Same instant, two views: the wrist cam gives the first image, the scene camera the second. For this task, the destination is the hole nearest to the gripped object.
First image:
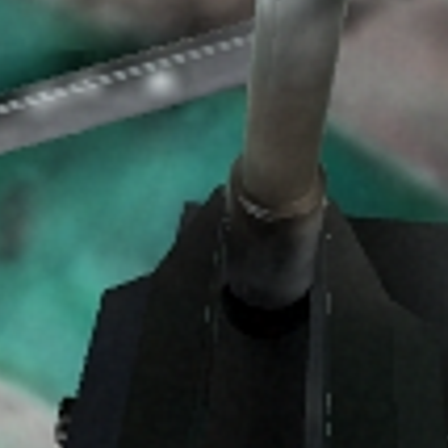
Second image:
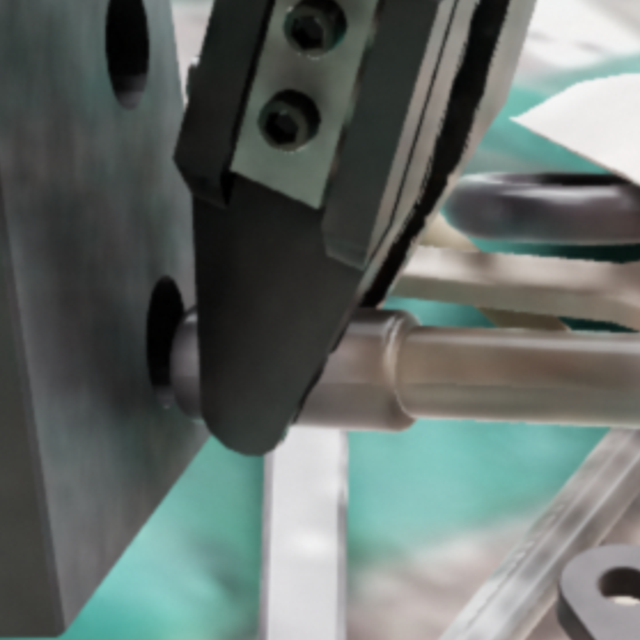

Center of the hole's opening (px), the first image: [269, 295]
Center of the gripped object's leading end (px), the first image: [269, 272]
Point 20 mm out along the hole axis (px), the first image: [255, 213]
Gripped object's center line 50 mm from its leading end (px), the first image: [291, 27]
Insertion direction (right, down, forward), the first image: [0.06, 0.59, 0.80]
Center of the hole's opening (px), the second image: [167, 341]
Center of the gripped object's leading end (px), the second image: [192, 361]
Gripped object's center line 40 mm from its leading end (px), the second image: [575, 378]
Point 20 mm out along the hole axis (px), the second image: [363, 338]
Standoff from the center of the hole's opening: 2.2 mm
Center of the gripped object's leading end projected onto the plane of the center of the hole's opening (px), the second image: [170, 362]
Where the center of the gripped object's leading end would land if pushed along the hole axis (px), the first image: [270, 281]
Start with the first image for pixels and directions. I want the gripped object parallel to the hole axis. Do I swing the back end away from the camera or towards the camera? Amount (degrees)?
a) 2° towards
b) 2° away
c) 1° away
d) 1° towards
b
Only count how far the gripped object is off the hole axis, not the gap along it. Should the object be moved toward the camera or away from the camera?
toward the camera
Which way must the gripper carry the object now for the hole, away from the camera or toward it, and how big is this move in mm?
Toward the camera, 2.2 mm.
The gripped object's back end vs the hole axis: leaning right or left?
Right
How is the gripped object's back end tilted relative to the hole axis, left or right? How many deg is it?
Right, 7°
